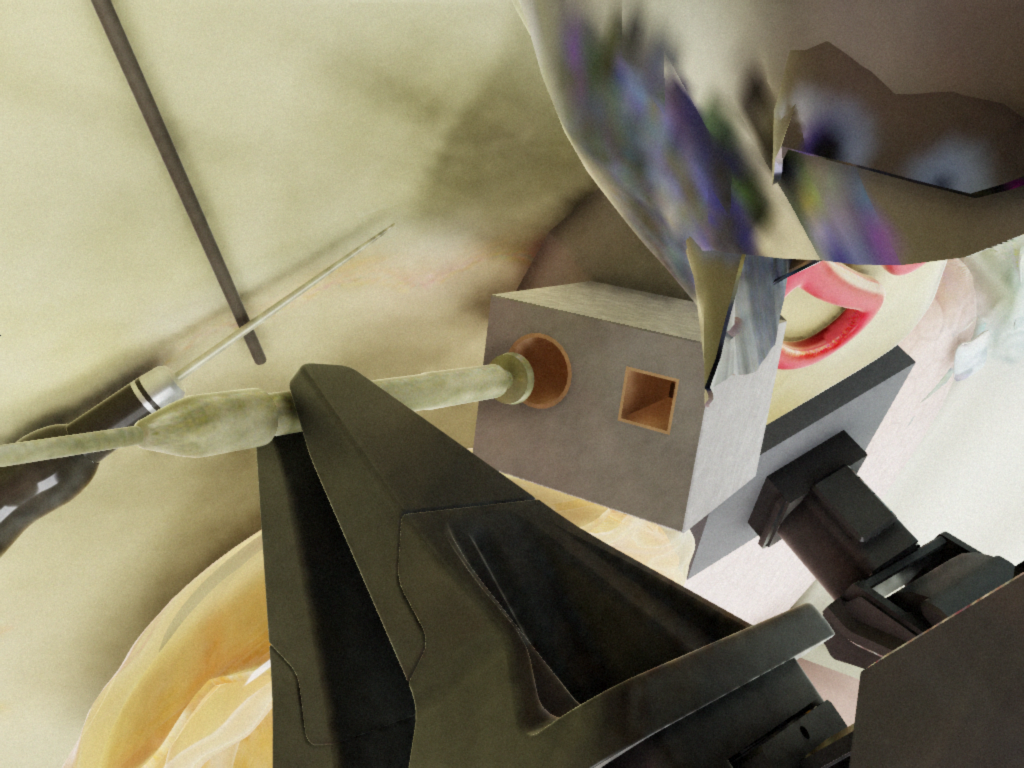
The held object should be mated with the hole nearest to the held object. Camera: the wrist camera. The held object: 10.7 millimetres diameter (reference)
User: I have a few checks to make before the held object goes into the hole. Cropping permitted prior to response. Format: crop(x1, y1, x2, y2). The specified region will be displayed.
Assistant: crop(380, 240, 640, 500)
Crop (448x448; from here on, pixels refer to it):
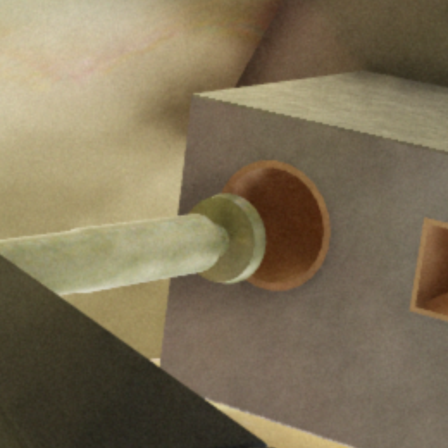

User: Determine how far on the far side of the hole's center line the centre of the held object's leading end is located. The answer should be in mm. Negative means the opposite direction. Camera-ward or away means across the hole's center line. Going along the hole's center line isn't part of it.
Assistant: 2.2

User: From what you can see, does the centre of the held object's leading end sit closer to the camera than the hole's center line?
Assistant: no

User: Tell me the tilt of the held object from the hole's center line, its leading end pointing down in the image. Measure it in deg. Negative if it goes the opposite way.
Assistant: 4

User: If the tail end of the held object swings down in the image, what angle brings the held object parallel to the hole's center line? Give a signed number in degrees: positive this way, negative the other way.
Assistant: 4

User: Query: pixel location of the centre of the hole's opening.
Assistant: (271, 225)

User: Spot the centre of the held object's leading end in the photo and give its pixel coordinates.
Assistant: (235, 237)

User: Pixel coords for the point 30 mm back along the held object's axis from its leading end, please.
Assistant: (83, 260)

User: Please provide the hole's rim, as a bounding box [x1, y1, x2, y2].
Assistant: [221, 167, 323, 283]

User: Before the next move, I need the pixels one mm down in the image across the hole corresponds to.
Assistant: 8.2

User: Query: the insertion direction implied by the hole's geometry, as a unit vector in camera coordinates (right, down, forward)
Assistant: [0.52, -0.15, 0.84]

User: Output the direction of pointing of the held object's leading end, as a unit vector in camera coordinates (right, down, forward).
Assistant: [0.53, -0.09, 0.84]

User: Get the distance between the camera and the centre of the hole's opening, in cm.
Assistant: 19.5 cm

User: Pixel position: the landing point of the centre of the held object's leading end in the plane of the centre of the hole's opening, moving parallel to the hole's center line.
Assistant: (257, 230)

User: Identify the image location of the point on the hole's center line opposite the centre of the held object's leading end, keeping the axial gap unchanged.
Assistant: (249, 232)

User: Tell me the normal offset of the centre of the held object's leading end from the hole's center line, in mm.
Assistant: 2.2 mm
